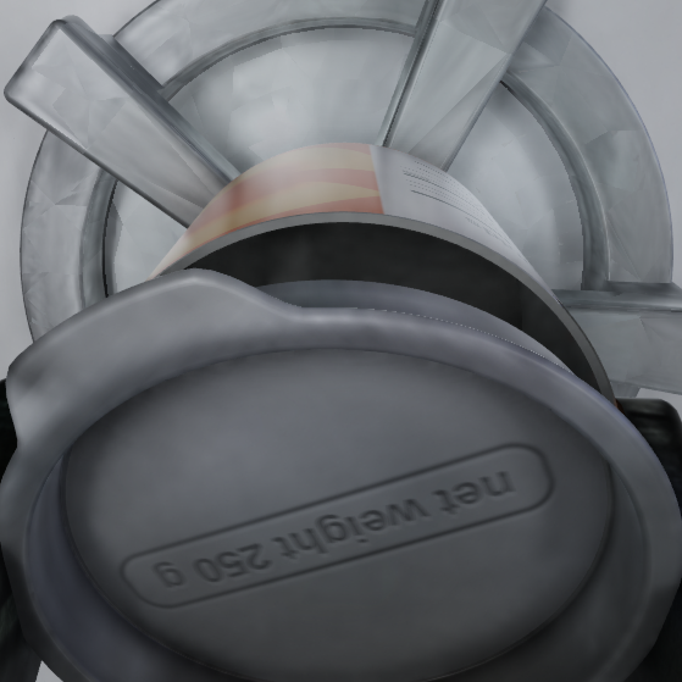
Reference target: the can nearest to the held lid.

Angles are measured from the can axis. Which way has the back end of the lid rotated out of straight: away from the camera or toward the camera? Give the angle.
Away from the camera, 12.8°

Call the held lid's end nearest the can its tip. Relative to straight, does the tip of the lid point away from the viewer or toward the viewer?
toward

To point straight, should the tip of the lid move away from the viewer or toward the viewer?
away

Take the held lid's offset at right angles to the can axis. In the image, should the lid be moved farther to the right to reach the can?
Yes

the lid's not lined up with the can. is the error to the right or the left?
to the left

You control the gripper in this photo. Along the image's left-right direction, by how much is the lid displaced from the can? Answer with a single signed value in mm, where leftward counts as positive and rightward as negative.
+1 mm
